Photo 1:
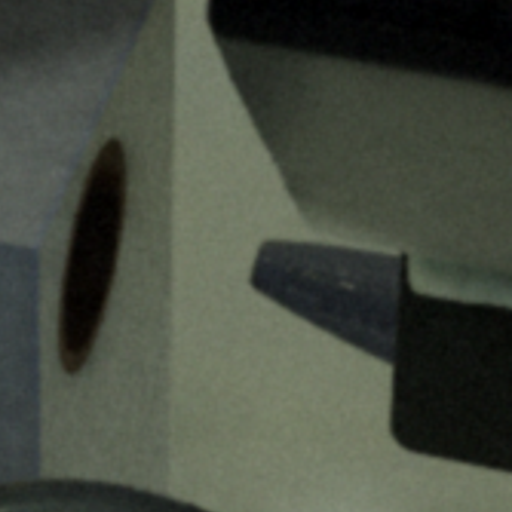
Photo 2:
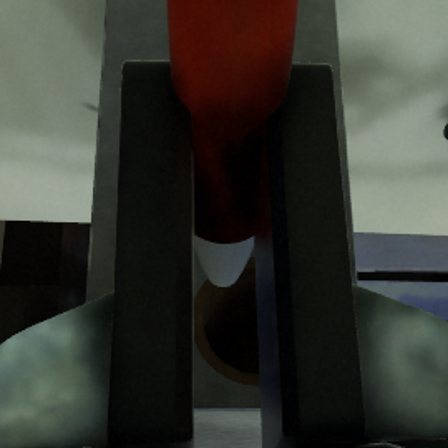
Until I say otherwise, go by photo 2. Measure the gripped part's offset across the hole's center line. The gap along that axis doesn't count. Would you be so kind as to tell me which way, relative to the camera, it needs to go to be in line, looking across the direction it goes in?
Toward the camera

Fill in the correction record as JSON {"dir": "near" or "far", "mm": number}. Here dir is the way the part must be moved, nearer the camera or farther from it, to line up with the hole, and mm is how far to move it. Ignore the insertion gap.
{"dir": "near", "mm": 1.5}

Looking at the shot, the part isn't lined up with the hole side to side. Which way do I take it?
Right

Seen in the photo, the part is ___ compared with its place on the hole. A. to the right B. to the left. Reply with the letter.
B

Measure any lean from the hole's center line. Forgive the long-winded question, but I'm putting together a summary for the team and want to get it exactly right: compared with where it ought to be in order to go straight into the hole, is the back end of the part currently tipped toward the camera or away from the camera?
Away
